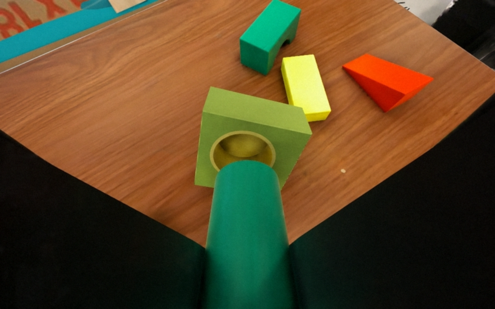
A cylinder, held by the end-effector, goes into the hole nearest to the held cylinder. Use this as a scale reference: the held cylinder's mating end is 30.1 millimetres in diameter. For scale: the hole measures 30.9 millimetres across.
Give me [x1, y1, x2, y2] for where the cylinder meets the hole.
[140, 39, 410, 309]
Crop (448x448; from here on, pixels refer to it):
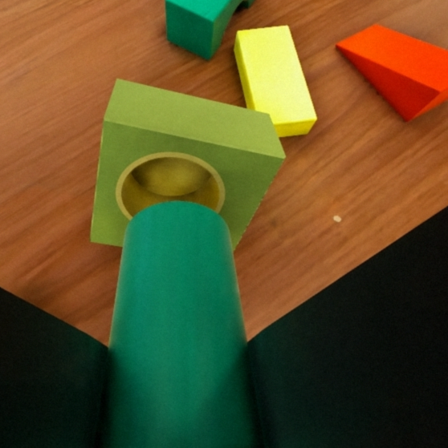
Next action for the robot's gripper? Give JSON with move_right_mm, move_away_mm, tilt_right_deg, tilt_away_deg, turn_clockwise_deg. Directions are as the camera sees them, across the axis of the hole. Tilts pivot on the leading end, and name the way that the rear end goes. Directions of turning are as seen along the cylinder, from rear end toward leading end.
{"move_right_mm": -2.3, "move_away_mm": -2.1, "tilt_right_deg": -1, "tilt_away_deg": -1, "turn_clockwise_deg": 0}
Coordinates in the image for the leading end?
(177, 237)
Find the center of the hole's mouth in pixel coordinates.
(170, 197)
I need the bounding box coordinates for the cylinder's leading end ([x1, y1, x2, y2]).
[124, 199, 229, 268]
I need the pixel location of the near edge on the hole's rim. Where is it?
(170, 156)
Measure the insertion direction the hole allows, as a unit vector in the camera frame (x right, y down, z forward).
[0.01, -0.66, 0.75]
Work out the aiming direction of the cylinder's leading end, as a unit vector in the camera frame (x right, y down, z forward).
[0.00, -0.67, 0.74]
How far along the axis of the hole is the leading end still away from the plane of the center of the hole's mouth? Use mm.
14.6 mm
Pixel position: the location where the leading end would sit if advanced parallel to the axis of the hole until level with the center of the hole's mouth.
(177, 202)
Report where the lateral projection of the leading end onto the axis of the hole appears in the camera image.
(169, 232)
